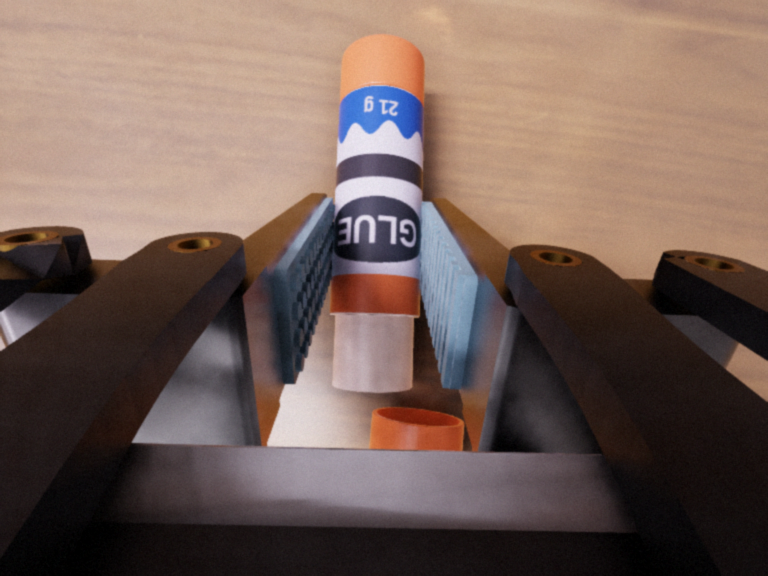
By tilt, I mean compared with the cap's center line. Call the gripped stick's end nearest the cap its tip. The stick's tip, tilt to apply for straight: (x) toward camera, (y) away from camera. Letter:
x
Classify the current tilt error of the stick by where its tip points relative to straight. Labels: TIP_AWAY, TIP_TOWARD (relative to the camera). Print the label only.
TIP_AWAY
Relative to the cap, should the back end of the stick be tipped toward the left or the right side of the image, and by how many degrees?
Toward the right side, 3.9 degrees
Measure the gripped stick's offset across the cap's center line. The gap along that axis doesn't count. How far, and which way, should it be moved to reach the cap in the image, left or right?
14 mm right
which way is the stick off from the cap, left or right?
left
